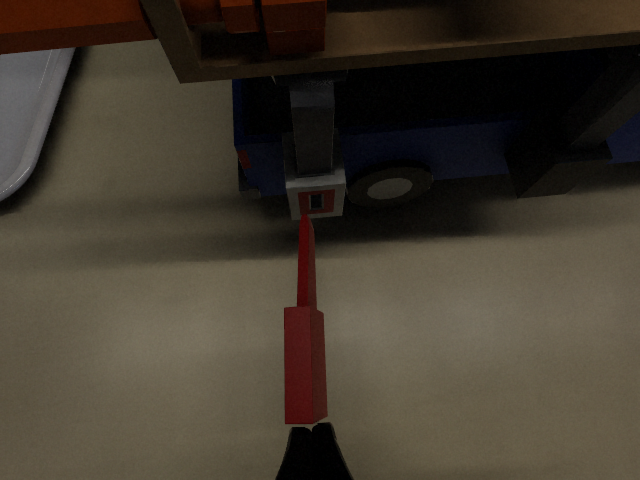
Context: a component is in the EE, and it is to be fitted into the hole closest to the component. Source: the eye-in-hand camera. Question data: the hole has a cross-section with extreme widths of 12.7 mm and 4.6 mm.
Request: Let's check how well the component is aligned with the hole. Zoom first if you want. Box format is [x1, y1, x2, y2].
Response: [240, 170, 360, 290]
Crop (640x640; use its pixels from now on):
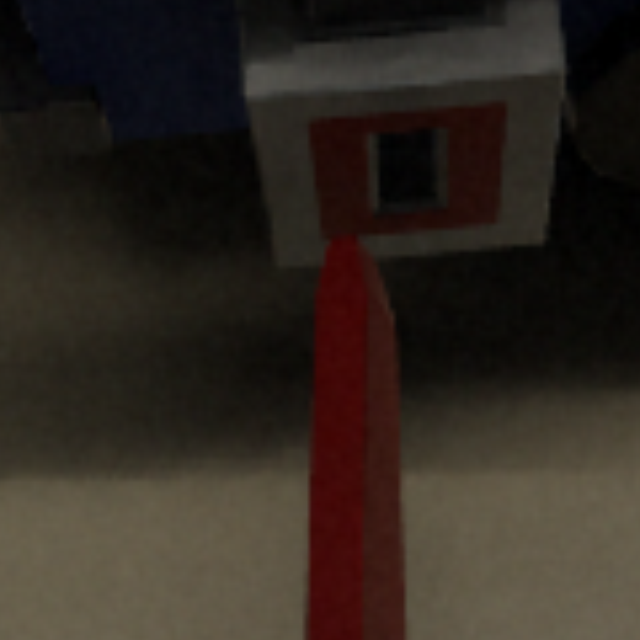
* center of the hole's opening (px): [408, 173]
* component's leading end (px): [353, 249]
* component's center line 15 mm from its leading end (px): [359, 445]
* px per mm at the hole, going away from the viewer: 5.6
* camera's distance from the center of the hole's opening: 15.3 cm
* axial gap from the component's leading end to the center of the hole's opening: 5.8 mm
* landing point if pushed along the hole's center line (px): [347, 177]
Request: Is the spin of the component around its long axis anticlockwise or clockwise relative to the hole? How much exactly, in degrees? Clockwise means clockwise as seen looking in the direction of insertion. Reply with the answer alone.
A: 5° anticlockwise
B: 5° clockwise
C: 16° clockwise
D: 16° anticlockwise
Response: D
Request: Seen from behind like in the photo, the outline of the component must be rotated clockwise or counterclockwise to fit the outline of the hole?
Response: clockwise
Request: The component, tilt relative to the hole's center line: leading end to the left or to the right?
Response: right
